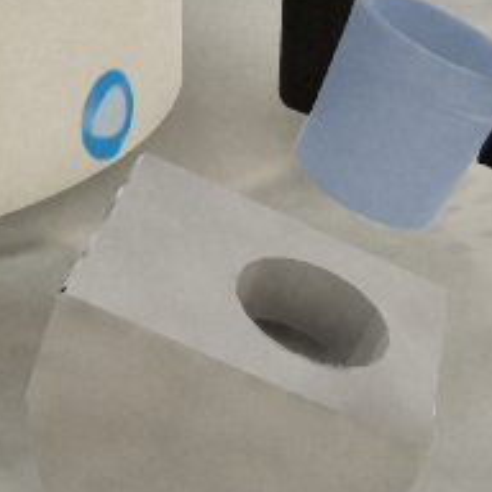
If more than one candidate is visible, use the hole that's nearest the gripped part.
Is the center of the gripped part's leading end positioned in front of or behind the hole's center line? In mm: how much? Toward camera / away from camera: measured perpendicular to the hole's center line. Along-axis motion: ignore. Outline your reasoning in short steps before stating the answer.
Leading end at (363, 186), hole at (314, 310)
Gap along the axis ≈ 21.9 mm
Pushed straight in, it lands at (284, 342)
Its miss has a component of 42.0 px toward the viewer
Scale that way ≈ 4.53 px/mm
Offset = 42.0 / 4.53 = 9.3 mm
So: 9.3 mm in front
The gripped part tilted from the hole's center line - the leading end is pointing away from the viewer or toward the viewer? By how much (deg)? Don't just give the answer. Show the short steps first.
If it were straight, the gripped part would be seen about 65° from end-on
It's seen about 70° from end-on
Its back end leans 70 - 65 = 5° away from the viewer, so its leading end points toward the viewer
So: 5° toward
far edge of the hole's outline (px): (333, 272)
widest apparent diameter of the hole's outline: 168 px
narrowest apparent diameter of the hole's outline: 88 px
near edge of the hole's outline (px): (292, 352)
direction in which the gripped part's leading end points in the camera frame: [-0.41, 0.71, 0.58]
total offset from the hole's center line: 9.4 mm
